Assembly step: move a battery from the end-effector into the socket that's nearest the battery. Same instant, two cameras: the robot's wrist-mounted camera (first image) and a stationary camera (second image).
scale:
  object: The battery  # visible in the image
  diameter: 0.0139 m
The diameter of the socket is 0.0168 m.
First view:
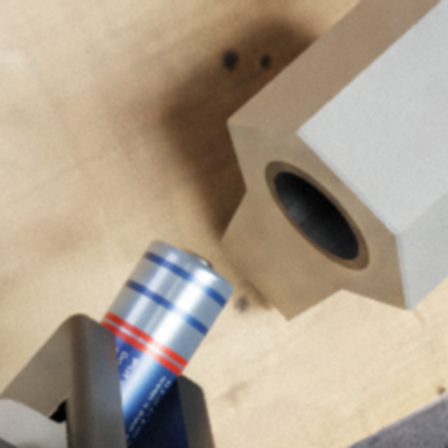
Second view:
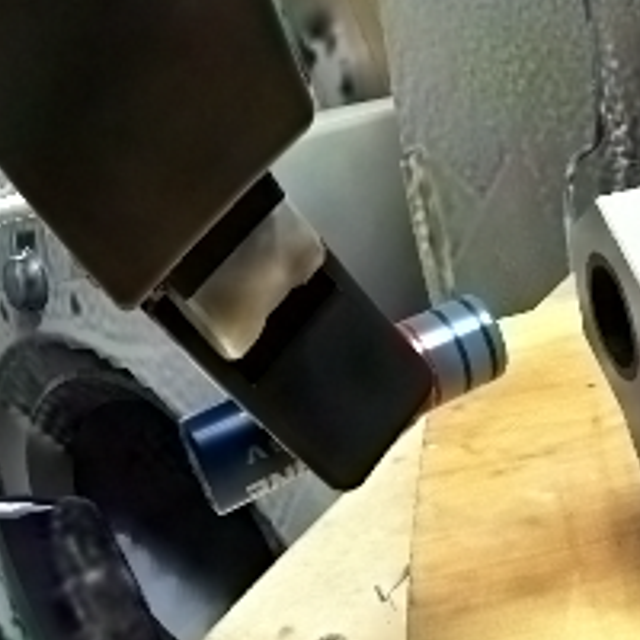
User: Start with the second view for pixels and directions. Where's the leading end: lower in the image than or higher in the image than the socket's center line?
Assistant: Higher
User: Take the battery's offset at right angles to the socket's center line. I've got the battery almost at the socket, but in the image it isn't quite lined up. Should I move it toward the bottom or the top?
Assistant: bottom
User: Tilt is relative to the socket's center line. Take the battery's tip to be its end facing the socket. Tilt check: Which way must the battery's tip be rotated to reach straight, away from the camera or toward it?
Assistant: The tip must be rotated 16° toward the camera.
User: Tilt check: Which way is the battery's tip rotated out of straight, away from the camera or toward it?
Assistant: The tip is rotated 16° away from the camera.
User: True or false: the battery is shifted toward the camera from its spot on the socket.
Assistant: False
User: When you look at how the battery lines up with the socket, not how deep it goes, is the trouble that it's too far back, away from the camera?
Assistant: Yes
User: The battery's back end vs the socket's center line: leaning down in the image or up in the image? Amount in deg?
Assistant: 7° down
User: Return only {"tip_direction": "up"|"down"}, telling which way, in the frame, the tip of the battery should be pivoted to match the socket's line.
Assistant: {"tip_direction": "down"}
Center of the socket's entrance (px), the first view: (315, 216)
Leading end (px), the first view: (198, 256)
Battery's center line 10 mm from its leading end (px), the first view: (160, 316)
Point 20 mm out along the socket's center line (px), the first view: (215, 307)
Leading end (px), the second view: (490, 332)
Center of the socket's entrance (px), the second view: (610, 317)
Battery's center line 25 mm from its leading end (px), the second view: (351, 395)
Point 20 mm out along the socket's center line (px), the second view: (488, 353)
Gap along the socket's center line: 17.7 mm
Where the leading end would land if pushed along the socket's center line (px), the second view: (593, 302)
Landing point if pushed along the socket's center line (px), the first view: (288, 175)
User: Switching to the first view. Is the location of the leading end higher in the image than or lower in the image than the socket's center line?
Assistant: Higher
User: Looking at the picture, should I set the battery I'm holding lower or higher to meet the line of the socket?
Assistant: lower
